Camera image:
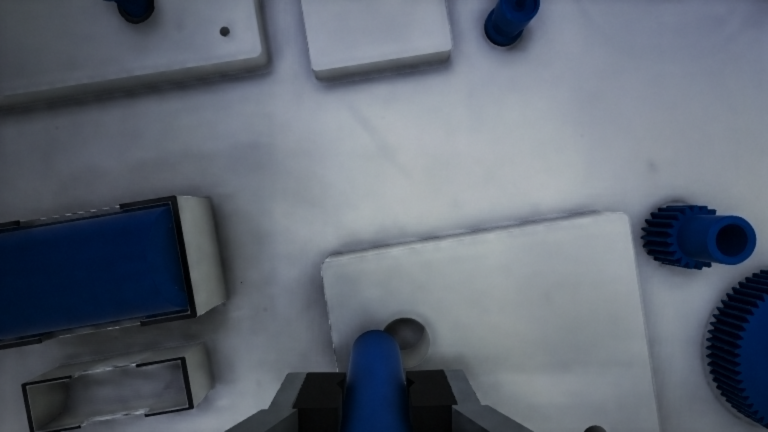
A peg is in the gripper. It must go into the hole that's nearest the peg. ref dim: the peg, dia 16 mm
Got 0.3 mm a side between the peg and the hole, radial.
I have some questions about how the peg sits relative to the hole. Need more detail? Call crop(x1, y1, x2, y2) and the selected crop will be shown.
crop(290, 262, 460, 432)
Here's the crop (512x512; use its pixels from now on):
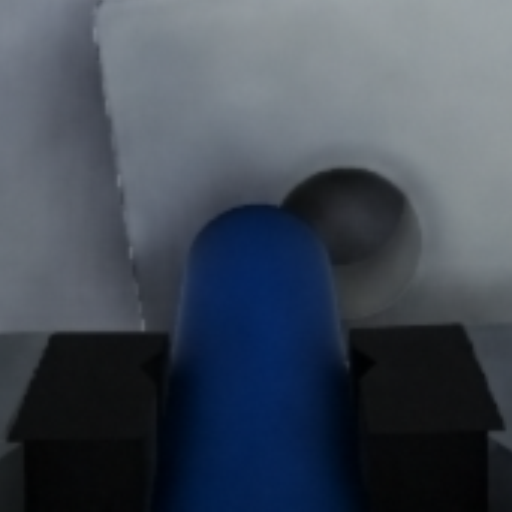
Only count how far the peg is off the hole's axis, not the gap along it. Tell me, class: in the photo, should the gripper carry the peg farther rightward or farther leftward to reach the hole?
It should carry it farther rightward.
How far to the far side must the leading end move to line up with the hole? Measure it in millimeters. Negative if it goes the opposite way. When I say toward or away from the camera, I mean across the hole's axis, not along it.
-1.7
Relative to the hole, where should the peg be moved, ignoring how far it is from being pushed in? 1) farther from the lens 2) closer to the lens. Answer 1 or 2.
2
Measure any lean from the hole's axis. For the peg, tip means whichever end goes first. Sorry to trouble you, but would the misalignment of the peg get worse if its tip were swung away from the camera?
No
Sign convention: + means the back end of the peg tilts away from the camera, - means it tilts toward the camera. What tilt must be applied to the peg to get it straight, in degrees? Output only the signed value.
-4
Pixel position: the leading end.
[257, 272]
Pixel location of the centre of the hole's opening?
[346, 243]
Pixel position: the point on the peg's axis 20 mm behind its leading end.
[258, 389]
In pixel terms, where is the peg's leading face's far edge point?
[264, 341]
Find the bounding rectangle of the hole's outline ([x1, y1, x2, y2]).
[270, 168, 421, 318]
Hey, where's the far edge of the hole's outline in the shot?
[352, 318]
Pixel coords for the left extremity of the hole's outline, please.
[270, 250]
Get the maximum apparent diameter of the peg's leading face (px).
146
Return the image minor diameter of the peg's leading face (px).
139
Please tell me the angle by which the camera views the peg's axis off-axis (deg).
28
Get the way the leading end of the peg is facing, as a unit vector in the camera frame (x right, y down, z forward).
[-0.03, -0.08, 1.00]
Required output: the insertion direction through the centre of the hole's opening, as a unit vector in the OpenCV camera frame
[-0.02, -0.02, 1.00]
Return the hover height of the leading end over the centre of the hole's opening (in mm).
1.3
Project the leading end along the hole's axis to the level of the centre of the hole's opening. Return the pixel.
[257, 267]
